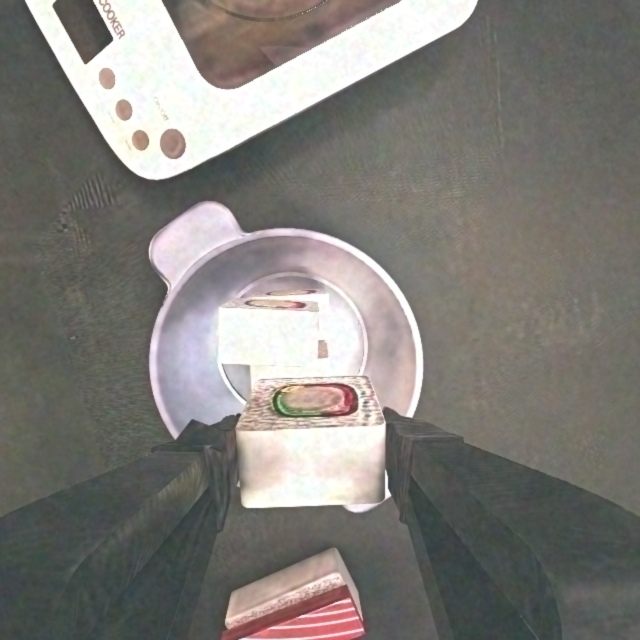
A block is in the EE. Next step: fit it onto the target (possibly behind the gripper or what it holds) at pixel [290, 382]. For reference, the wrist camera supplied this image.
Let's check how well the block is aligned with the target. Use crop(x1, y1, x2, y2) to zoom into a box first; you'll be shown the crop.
crop(210, 250, 420, 460)
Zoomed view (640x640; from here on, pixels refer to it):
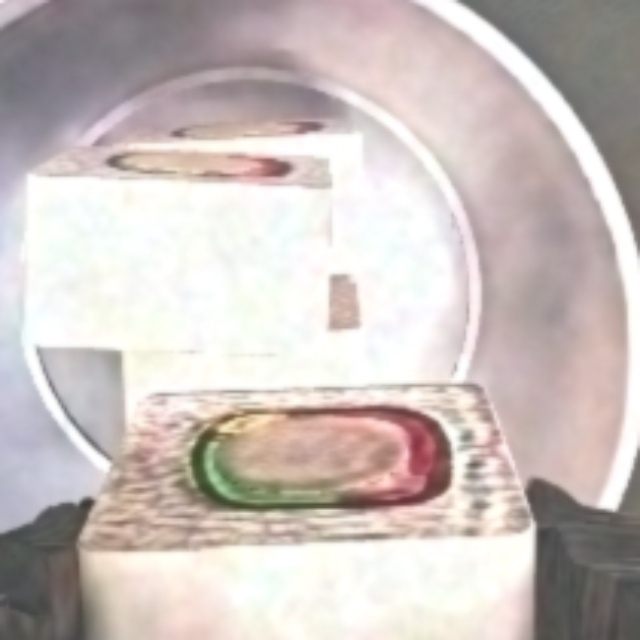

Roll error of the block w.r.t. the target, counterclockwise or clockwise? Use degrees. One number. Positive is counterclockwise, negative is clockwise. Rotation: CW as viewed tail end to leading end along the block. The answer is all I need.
-1

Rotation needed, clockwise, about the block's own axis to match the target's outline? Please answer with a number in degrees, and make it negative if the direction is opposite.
-1

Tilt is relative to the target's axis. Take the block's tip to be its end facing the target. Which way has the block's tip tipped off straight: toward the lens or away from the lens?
Toward the lens, by 4°.

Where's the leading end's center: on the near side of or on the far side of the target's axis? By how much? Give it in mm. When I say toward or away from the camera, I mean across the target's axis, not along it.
8.1 mm to the near side

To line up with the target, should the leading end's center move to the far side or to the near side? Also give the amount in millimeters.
8.1 mm to the far side

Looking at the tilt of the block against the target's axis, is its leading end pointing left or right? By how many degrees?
1 degree right

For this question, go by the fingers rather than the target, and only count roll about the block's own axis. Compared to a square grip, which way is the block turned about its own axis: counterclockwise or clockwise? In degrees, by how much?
1 degree counterclockwise
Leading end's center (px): [316, 476]
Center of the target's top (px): [245, 402]
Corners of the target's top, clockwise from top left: [121, 341], [359, 327], [366, 462], [132, 477]
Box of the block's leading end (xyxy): [145, 381, 481, 568]
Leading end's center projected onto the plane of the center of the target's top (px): [308, 352]
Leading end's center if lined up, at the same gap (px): [229, 544]
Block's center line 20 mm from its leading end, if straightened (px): [321, 550]
